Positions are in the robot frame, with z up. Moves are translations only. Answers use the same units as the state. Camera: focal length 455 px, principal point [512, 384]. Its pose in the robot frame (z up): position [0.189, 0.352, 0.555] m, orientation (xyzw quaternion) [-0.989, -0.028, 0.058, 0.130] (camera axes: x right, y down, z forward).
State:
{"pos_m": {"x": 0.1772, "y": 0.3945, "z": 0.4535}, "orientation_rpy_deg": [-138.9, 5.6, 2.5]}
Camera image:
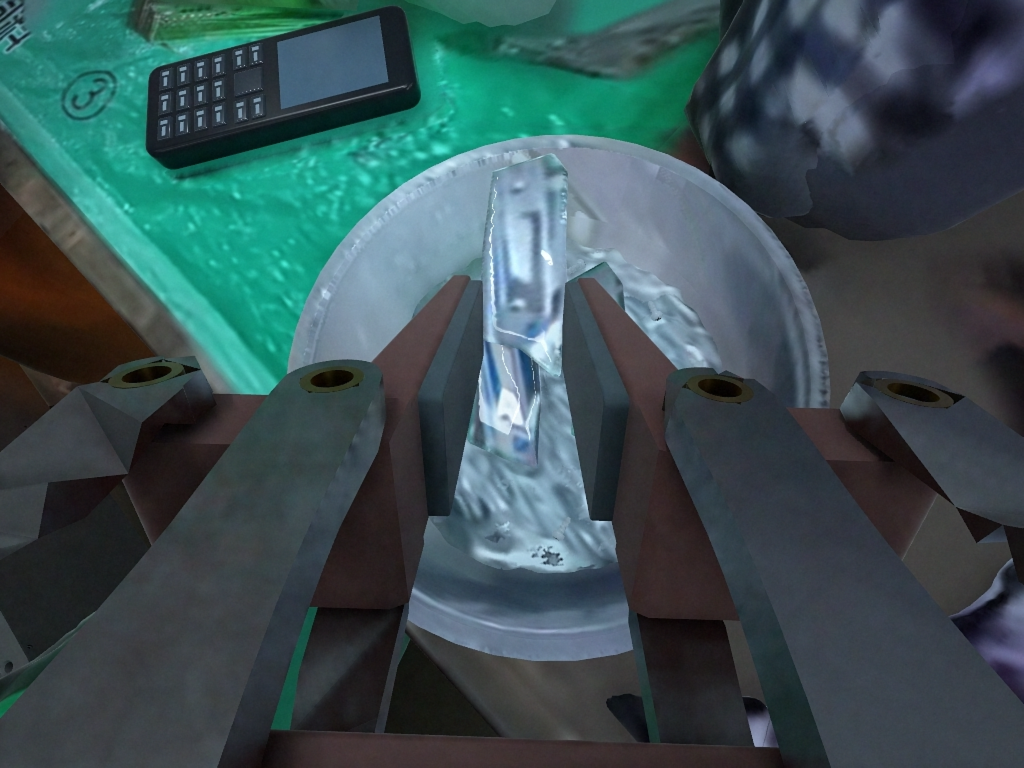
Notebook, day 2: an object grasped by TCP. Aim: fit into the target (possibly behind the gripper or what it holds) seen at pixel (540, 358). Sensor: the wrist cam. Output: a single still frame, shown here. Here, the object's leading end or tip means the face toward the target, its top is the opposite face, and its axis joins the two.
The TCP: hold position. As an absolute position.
{"x": 0.1772, "y": 0.3945, "z": 0.4535}
